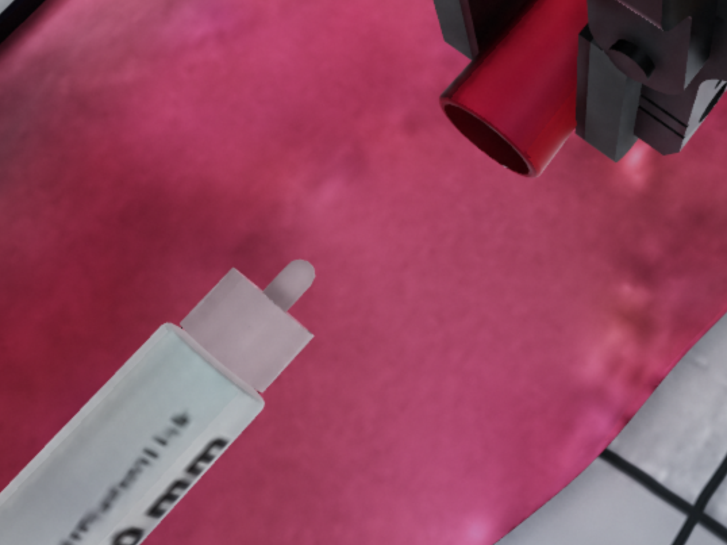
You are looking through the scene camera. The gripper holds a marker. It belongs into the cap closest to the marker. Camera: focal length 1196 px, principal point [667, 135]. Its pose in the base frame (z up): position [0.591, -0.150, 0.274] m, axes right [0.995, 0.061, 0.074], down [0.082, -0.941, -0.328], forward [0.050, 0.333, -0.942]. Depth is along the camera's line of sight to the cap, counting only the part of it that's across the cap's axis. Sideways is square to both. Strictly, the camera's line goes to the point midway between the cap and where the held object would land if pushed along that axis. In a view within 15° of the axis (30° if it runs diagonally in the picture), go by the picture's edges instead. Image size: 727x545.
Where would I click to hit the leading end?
[310, 263]
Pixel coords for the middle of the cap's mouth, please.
[486, 139]
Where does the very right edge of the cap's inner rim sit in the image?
[528, 173]
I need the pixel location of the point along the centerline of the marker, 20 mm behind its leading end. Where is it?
[187, 394]
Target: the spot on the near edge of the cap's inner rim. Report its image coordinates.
[495, 131]
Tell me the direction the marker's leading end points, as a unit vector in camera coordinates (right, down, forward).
[0.62, -0.73, 0.28]
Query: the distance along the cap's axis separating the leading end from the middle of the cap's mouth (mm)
26 mm
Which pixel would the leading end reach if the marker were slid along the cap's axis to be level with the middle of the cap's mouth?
[447, 102]
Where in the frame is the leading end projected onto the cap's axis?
[354, 299]
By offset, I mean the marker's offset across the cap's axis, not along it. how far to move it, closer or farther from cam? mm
farther, 2 mm
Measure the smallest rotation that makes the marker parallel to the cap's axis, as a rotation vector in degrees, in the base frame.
[-1, 0, 3]
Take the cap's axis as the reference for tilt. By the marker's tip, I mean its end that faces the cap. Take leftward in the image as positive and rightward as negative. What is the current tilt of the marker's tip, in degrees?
-3°
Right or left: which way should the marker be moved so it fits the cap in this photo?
right
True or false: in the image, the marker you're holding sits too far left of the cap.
True
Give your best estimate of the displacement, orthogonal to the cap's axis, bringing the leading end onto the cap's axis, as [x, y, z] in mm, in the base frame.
[5.1, -3.1, -4.2]
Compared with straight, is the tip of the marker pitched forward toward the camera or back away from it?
The tip is pitched forward toward the camera.
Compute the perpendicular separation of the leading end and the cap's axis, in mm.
7 mm
